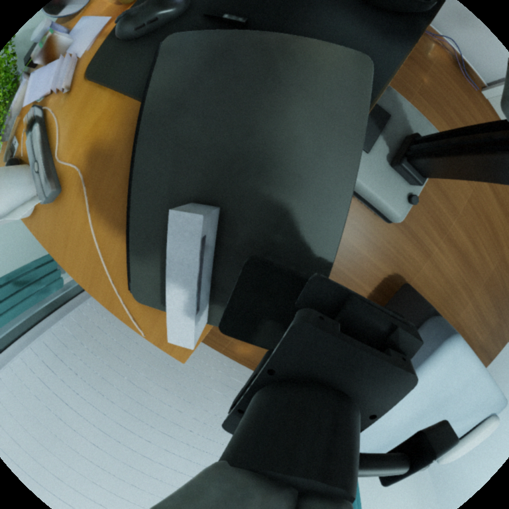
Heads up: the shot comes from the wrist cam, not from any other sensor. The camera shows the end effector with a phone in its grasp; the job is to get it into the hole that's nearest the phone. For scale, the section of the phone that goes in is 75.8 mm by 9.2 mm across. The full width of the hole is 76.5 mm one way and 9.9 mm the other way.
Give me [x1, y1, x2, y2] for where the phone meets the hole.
[130, 180, 340, 390]
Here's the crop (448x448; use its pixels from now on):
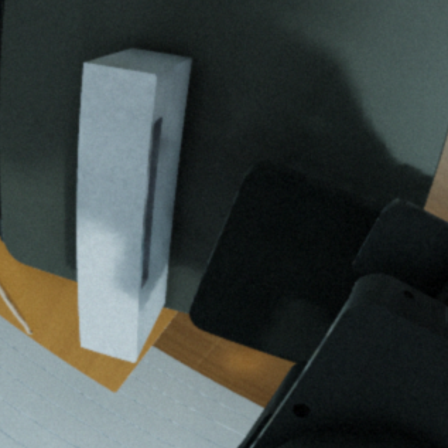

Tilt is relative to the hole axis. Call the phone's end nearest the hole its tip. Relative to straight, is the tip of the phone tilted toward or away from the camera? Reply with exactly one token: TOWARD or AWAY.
TOWARD

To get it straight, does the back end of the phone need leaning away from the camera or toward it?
Toward the camera

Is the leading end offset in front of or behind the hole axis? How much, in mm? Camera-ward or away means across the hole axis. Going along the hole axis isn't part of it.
Can't tell exactly from this view: probably between 20 mm in front and 10 mm in front. A closer look or another angle would help.

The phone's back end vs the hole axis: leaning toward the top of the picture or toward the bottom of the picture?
Down

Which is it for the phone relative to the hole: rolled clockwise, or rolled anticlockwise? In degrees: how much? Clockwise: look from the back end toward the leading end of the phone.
0 degrees

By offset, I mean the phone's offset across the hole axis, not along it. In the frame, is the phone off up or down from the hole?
down

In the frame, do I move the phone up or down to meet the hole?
up
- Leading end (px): (215, 245)
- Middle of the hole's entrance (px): (150, 208)
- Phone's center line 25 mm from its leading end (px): (277, 269)
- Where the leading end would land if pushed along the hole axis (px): (135, 227)
